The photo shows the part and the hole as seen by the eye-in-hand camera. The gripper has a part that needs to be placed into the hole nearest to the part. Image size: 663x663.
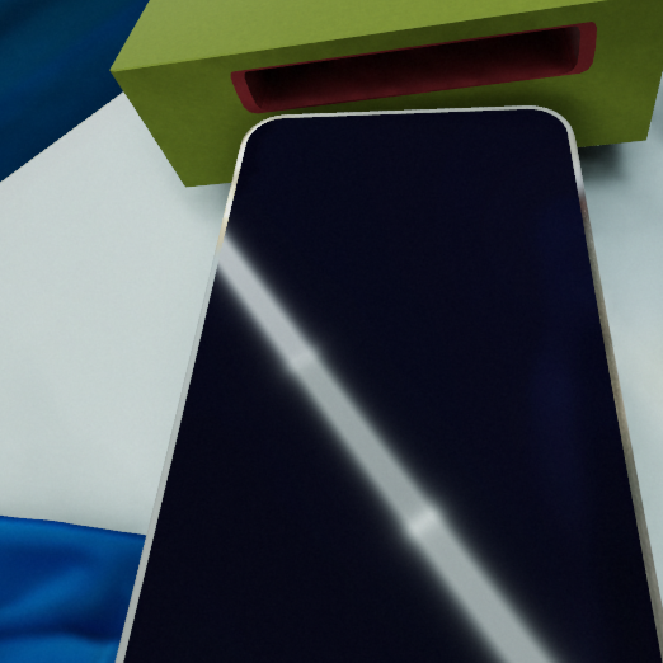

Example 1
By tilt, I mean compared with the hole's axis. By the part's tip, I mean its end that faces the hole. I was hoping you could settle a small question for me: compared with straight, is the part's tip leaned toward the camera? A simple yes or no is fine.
Yes
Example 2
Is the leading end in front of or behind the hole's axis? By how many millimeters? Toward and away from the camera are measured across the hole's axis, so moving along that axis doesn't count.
behind, 9.9 mm
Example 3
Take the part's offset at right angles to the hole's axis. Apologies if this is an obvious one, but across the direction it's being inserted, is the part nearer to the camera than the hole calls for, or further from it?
further
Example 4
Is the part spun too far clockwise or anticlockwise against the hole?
clockwise
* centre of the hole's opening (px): x=406, y=72
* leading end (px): x=404, y=123
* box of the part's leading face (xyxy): [264, 101, 548, 142]
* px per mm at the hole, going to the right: 4.3
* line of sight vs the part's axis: 43.9 degrees
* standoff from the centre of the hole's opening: 6.0 mm
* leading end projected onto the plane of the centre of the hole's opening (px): x=405, y=107
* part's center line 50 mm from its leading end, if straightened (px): x=396, y=294
